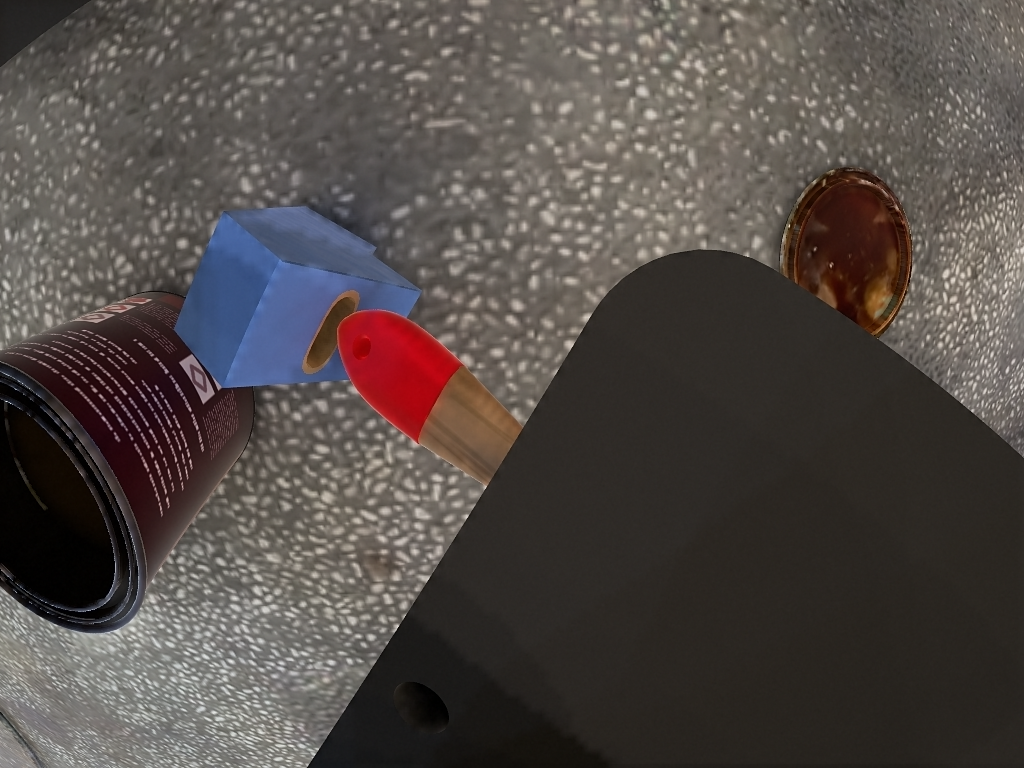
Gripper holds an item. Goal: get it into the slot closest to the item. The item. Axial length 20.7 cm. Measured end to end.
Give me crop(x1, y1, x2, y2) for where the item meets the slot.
crop(230, 190, 600, 560)
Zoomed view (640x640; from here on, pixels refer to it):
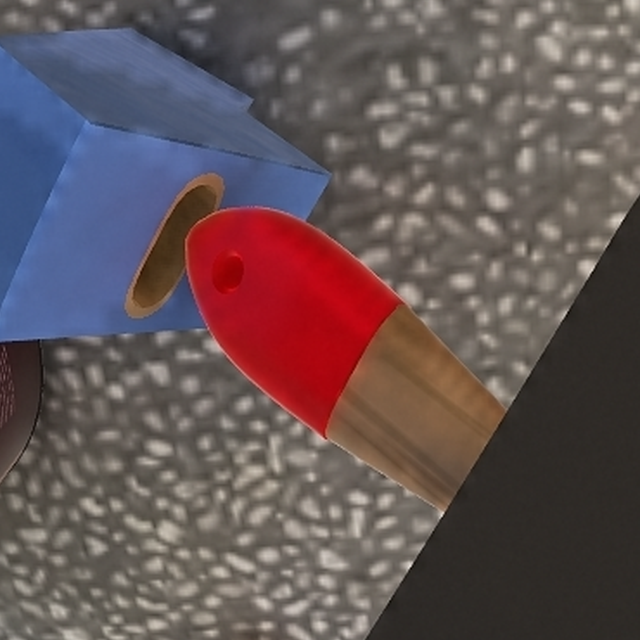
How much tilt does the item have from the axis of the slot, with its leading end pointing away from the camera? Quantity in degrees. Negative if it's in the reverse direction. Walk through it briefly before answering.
If it were straight, the item would be seen about 57° from end-on
It's seen about 47° from end-on
Its tail end leans 57 - 47 = 10° nearer to the camera, so its leading end points further from the camera
Answer: 10
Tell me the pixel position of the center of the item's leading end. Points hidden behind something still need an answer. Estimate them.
(198, 231)
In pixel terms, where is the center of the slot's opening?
(174, 247)
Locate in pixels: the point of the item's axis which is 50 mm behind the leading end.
(376, 381)
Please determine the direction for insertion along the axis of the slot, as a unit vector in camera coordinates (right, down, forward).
[-0.78, -0.58, 0.25]
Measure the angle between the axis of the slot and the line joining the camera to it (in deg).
57 deg
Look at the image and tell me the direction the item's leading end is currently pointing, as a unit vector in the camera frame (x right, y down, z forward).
[-0.73, -0.54, 0.42]
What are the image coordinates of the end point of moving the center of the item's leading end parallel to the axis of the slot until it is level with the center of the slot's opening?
(195, 229)
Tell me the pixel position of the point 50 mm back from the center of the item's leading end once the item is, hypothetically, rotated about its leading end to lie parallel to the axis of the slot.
(395, 392)
